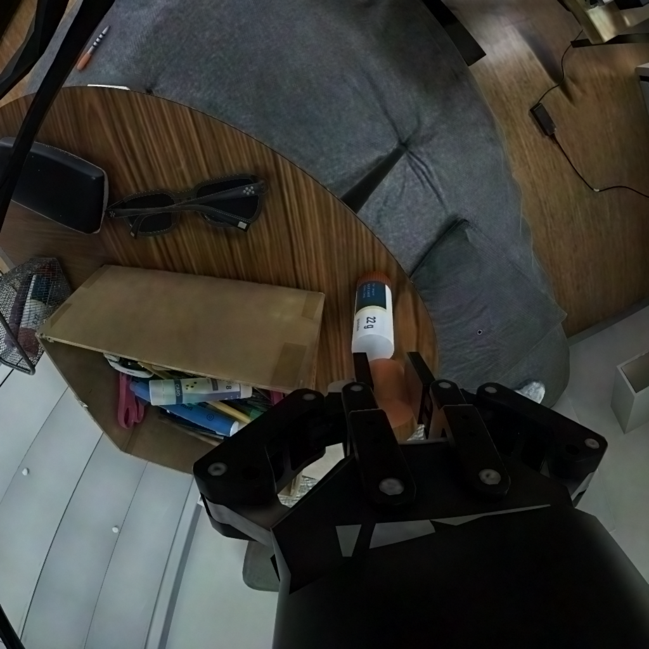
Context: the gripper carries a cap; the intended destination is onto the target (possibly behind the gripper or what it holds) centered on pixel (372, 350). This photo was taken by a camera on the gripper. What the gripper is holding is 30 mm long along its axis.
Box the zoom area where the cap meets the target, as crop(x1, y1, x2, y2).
crop(300, 300, 440, 440)
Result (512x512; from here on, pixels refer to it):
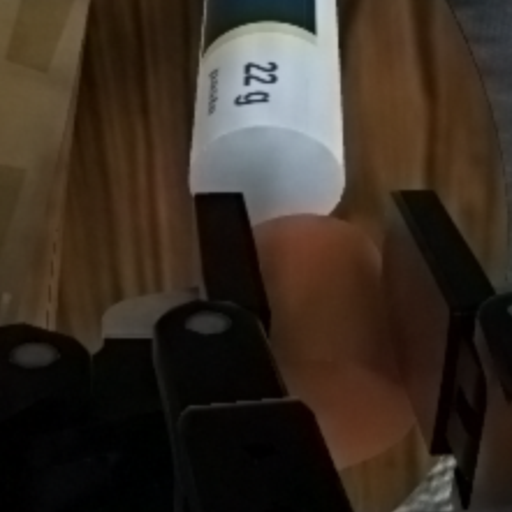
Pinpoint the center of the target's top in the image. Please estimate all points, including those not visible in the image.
[266, 183]
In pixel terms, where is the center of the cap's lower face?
[296, 280]
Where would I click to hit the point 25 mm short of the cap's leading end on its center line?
[315, 398]
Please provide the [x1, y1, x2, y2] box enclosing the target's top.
[189, 126, 344, 237]
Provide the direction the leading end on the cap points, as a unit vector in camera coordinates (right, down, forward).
[0.02, -0.55, 0.83]
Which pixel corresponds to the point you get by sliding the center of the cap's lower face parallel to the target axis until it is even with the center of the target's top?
[297, 179]
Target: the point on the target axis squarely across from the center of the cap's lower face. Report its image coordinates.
[262, 283]
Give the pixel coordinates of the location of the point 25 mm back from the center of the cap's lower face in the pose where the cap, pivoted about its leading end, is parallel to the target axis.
[293, 410]
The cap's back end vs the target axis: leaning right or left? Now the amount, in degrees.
Right, 7°
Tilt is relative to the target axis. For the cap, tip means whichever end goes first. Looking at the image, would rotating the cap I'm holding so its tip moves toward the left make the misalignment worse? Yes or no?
Yes
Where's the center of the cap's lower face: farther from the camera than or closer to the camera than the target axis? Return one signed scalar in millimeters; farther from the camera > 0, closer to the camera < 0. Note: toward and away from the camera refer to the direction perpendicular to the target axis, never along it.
-1
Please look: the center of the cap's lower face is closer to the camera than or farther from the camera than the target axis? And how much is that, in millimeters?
Closer, 1 mm
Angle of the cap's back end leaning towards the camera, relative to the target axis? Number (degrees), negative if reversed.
6
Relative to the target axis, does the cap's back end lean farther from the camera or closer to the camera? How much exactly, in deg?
Closer, 6°
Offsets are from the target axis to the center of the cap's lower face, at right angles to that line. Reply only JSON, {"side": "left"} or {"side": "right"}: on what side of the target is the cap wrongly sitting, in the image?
{"side": "right"}
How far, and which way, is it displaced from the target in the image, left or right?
5 mm right
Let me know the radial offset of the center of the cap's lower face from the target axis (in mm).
5 mm
